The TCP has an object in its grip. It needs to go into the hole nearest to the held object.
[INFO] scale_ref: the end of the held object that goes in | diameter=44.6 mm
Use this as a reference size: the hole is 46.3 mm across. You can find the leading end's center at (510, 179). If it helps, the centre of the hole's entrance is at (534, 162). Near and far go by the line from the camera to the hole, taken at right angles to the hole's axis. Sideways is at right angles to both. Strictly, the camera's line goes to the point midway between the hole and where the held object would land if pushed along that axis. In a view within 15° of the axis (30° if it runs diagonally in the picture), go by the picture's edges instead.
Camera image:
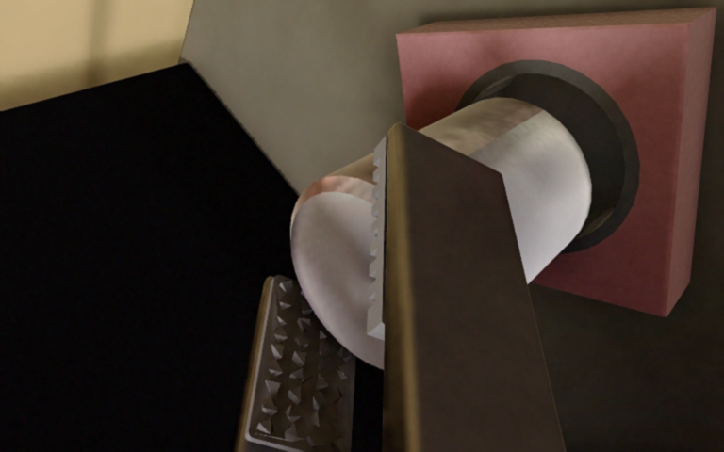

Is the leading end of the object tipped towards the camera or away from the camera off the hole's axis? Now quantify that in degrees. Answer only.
0°

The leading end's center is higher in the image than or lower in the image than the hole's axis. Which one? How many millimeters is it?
0.0 mm

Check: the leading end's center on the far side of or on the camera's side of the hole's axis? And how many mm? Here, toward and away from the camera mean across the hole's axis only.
5.7 mm to the far side
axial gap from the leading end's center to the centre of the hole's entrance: 4.9 mm
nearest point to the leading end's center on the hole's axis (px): (525, 168)
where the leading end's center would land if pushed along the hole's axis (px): (519, 172)
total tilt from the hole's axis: 0°
